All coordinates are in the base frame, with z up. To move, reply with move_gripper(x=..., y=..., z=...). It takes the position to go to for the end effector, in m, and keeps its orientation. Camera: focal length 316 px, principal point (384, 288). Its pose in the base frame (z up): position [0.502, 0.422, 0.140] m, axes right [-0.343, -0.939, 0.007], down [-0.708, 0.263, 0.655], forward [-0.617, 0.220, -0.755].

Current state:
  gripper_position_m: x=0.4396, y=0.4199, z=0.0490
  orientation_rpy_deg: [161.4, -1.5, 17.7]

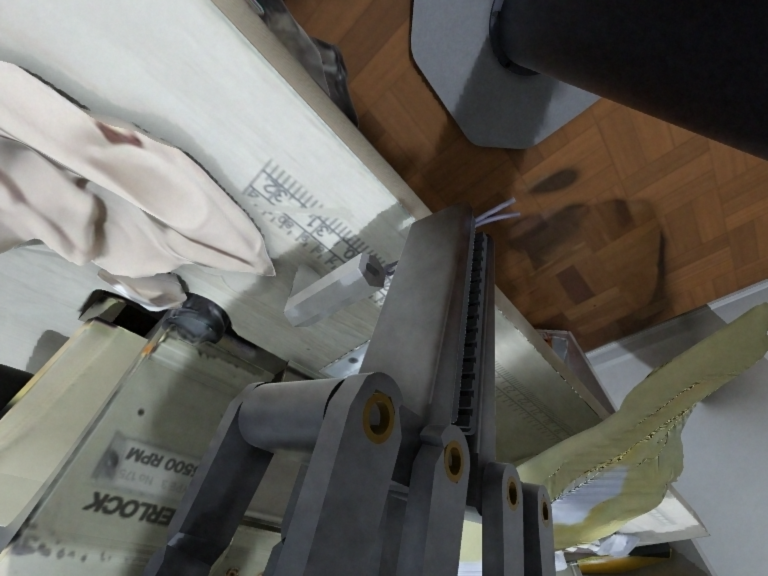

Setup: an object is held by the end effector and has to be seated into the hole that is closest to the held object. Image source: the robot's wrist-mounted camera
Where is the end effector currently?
x=0.4396, y=0.4199, z=0.0490
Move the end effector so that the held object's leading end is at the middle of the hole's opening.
move_gripper(x=0.4409, y=0.4243, z=0.0468)
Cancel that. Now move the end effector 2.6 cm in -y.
move_gripper(x=0.4396, y=0.3939, z=0.0490)
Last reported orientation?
[161.4, -1.5, 17.7]
